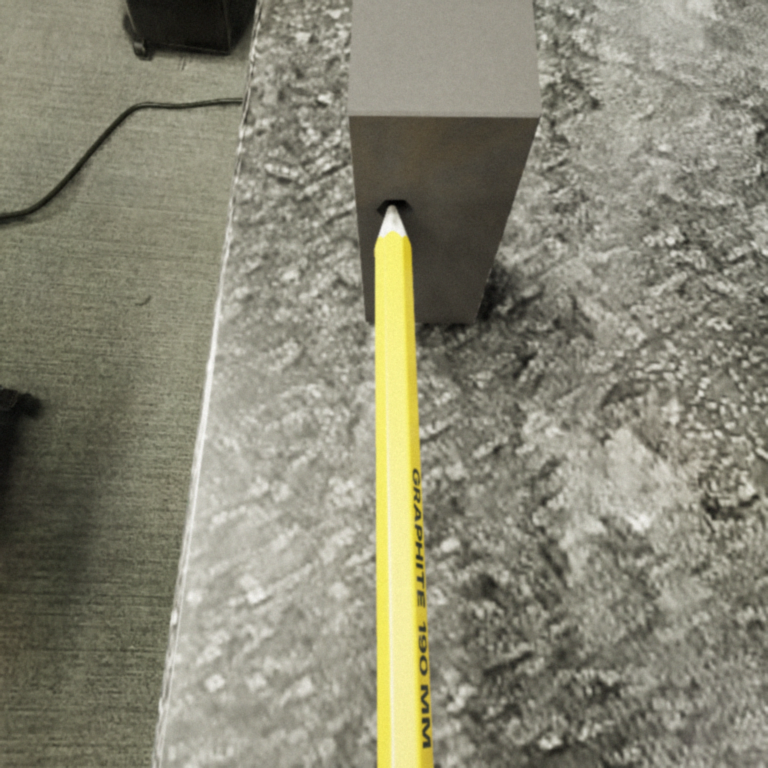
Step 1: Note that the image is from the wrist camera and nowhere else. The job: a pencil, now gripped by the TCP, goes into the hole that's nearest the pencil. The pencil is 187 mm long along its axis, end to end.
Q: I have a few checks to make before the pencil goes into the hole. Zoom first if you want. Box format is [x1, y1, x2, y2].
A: [320, 150, 500, 330]
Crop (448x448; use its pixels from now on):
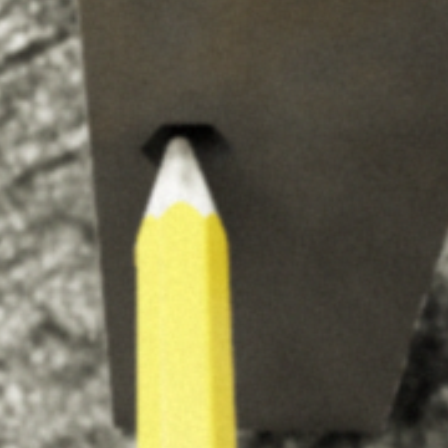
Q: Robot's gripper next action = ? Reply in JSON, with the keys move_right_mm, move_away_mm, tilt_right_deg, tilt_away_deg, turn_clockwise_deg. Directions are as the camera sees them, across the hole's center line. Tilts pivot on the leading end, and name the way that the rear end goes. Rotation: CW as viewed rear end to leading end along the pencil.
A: {"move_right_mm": 0.7, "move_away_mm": 2.8, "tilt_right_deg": -2, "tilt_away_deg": 9, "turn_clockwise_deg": 0}
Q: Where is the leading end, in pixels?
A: [179, 142]
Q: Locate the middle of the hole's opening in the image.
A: [187, 150]
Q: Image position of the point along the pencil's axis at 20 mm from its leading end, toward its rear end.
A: [183, 323]
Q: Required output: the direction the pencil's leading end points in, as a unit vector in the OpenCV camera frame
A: [-0.01, -0.88, 0.47]
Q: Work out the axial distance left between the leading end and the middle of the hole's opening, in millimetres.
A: 1.2
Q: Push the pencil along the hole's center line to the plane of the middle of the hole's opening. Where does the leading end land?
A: [179, 131]
